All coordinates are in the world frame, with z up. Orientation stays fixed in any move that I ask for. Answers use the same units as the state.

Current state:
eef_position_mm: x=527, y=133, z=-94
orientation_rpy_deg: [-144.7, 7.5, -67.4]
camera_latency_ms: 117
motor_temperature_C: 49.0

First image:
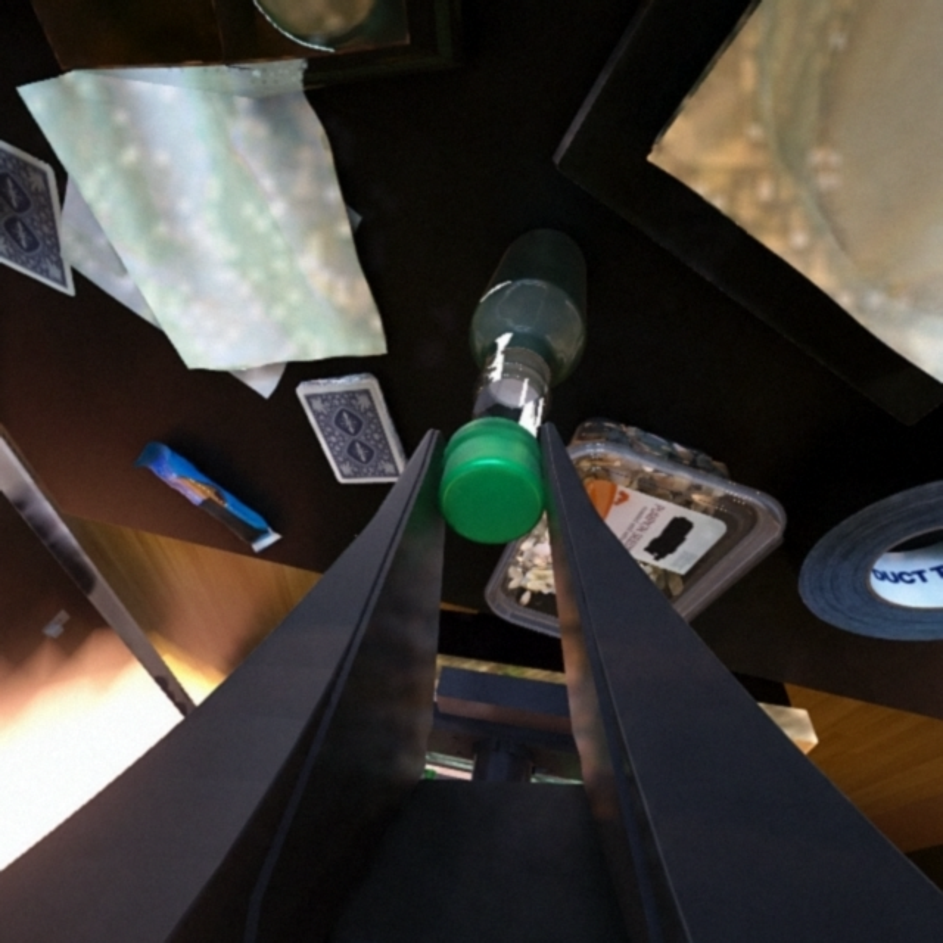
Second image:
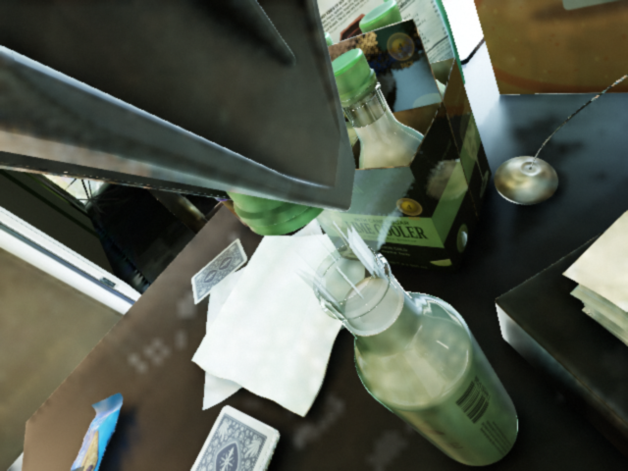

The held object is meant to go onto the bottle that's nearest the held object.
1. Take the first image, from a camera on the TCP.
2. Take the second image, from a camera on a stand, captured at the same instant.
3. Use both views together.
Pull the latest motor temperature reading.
49.0 C
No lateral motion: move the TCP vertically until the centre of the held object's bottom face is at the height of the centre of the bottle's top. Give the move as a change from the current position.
x=0, y=0, z=-18
